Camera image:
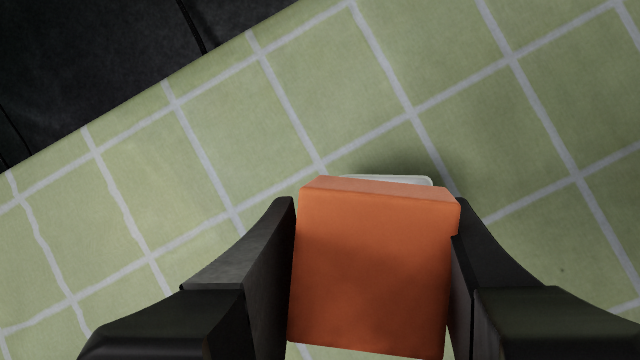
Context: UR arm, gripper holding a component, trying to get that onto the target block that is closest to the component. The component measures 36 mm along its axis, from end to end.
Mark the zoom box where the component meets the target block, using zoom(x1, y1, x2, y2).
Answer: zoom(250, 100, 510, 360)
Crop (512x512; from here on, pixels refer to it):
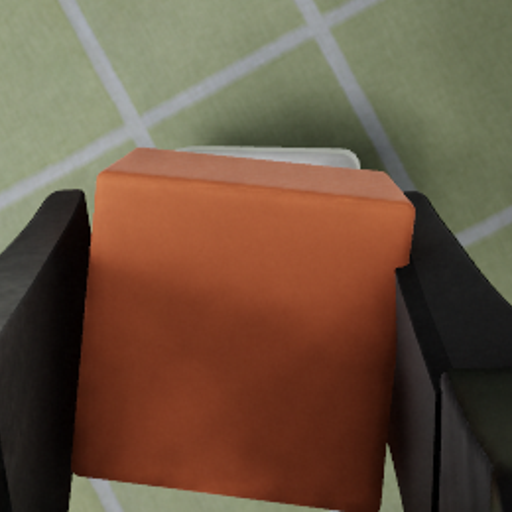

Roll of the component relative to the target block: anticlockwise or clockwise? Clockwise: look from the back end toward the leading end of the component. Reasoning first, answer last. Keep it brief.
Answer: Across its leading end, its midline runs from [122, 269] to [375, 298]
Matched to the target block, that would run from [121, 279] to [376, 287]
So it's rolled about 5° clockwise
Final answer: Clockwise

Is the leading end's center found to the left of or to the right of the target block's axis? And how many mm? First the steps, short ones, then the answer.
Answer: Leading end at [247, 283], target block at [253, 250]
Gap along the axis ≈ 32.6 mm
Pushed straight on, it lands at [265, 255]
Its miss has a component of 12.1 px to the right
Scale that way ≈ 6.04 px/mm
Offset = 12.1 / 6.04 = 2.0 mm
Final answer: Right, 2.0 mm

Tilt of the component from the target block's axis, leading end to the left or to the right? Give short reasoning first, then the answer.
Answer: Leading end at [247, 283]
30 mm back along its center line: [241, 333]
If it were straight, that would be at [223, 321]
The difference has a component of 17.8 px to the right
At about 8.7 px/mm, that's 17.8 / 8.7 = 2.0 mm
Its back end leans asin(2.0 / 30) = 4° that way, so its leading end points to the left
Final answer: Left

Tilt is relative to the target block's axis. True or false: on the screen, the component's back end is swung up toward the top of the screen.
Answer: False

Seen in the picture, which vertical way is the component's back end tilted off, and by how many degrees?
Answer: Down, 3°

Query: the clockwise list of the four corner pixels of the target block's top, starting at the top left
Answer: [158, 153], [355, 158], [350, 348], [155, 338]

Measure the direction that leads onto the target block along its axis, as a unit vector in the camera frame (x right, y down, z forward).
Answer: [0.18, -0.04, 0.98]

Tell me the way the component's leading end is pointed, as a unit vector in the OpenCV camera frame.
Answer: [0.11, -0.09, 0.99]

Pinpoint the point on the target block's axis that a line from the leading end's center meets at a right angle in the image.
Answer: [233, 277]
